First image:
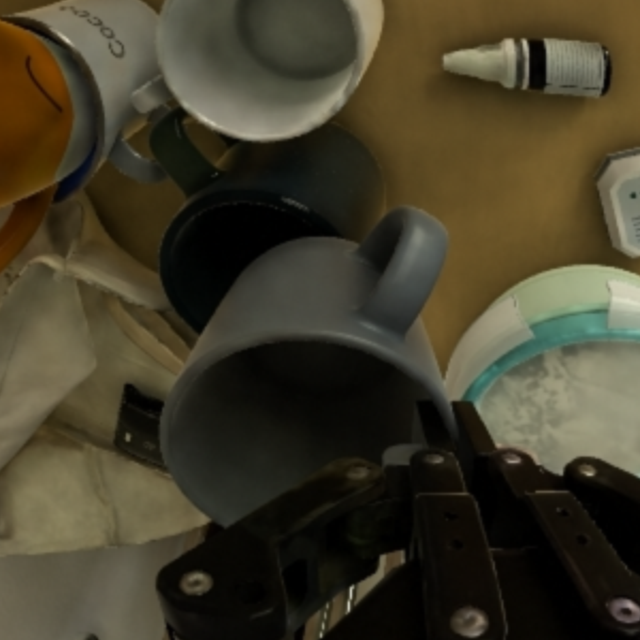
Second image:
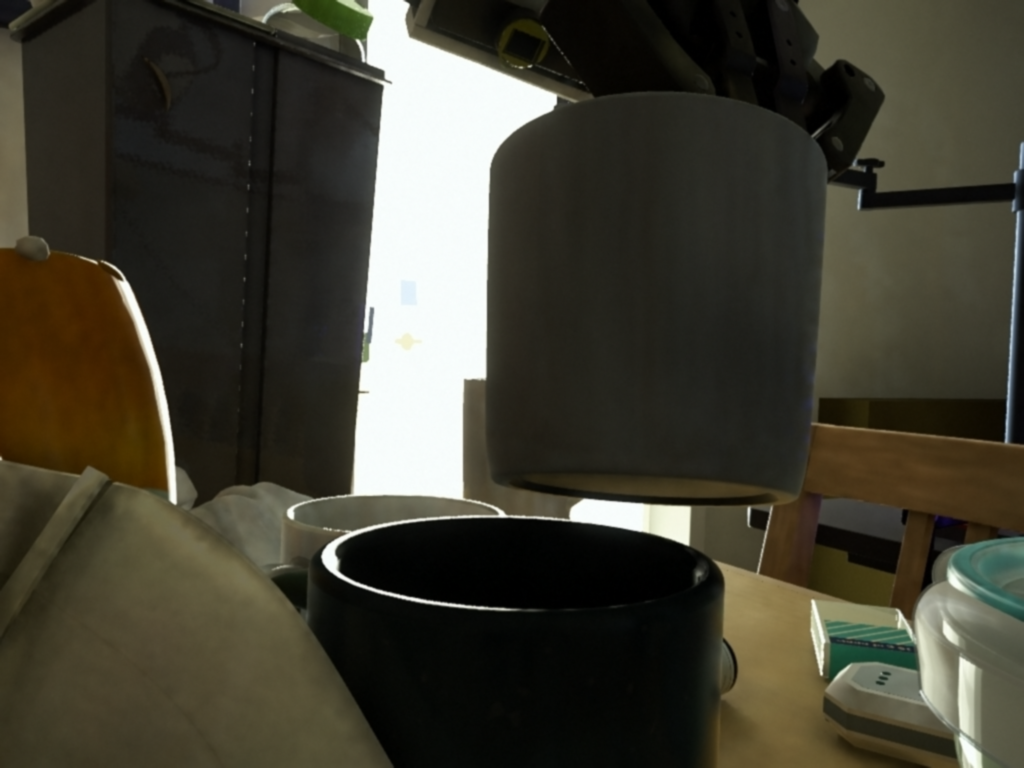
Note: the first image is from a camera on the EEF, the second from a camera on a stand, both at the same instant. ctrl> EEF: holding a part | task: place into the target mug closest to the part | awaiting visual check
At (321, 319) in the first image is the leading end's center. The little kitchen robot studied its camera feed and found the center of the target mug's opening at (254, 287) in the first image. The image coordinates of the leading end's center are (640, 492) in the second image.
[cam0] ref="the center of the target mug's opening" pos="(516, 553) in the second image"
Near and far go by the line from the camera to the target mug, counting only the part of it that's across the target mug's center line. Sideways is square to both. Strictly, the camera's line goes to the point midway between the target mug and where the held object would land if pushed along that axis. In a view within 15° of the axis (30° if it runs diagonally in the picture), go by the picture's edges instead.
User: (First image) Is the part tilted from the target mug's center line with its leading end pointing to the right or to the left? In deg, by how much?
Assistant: left, 4°
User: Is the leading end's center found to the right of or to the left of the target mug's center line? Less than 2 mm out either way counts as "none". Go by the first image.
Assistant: right
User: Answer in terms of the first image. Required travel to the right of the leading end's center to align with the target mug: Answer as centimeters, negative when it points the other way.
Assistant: -3.15
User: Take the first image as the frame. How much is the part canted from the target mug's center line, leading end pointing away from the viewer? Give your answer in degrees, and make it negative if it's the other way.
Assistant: 14
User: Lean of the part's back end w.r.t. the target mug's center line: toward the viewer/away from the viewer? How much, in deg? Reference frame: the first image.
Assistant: toward, 14°
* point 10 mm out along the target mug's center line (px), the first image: (248, 302)
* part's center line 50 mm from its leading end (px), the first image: (314, 392)
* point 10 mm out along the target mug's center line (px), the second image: (518, 511)
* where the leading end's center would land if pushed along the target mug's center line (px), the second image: (637, 546)
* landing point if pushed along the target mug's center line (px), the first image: (327, 299)
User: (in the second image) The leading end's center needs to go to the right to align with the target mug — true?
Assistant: no
